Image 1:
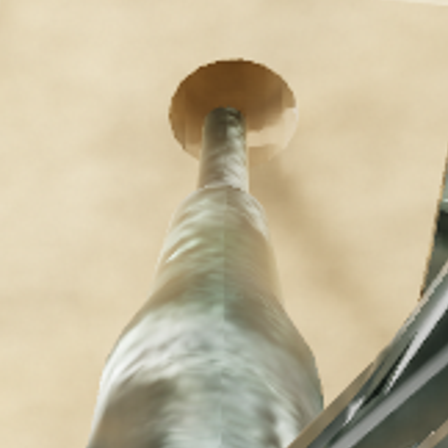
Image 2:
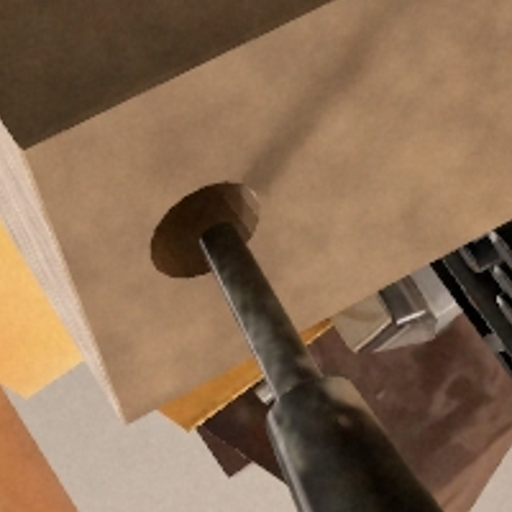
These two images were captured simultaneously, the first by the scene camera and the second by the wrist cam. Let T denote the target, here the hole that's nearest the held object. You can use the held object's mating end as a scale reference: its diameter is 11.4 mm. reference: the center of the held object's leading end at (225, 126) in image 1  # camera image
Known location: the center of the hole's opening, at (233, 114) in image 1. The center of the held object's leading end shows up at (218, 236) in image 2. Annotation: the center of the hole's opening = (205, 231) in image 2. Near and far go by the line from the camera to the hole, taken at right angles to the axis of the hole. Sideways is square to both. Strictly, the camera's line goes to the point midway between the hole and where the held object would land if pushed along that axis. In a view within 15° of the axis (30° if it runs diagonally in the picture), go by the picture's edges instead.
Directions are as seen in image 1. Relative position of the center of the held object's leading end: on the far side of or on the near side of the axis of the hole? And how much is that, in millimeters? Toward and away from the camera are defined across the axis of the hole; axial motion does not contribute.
Far side, 0.8 mm
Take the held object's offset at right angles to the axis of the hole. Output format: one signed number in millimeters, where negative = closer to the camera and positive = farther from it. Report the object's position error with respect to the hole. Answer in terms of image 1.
0.8
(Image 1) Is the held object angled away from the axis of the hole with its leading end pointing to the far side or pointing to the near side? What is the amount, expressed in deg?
Far side, 7°
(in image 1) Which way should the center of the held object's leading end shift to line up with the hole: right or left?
Right
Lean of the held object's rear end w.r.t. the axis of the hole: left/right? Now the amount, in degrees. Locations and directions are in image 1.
Left, 2°
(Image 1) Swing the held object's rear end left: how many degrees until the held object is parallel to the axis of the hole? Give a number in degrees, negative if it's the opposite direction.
-2
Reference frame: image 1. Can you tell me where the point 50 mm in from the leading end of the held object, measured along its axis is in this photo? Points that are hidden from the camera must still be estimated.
(212, 377)
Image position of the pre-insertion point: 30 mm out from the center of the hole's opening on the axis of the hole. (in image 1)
(237, 285)
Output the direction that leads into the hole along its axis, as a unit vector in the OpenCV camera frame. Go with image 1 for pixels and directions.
[0.06, -0.48, 0.88]
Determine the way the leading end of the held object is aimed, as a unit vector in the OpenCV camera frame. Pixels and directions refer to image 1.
[0.09, -0.37, 0.92]
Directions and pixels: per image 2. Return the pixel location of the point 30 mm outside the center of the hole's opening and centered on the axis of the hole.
(357, 437)
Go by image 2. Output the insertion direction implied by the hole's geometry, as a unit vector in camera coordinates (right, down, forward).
[-0.47, -0.63, 0.62]
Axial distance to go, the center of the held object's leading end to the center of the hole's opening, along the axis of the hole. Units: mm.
0.9 mm
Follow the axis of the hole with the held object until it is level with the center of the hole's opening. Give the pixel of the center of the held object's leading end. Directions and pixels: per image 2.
(214, 231)
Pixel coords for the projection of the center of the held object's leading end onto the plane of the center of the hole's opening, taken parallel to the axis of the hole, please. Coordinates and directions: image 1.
(225, 121)
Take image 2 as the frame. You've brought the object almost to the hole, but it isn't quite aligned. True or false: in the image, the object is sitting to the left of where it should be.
False
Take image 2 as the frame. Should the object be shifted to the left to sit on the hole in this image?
Yes
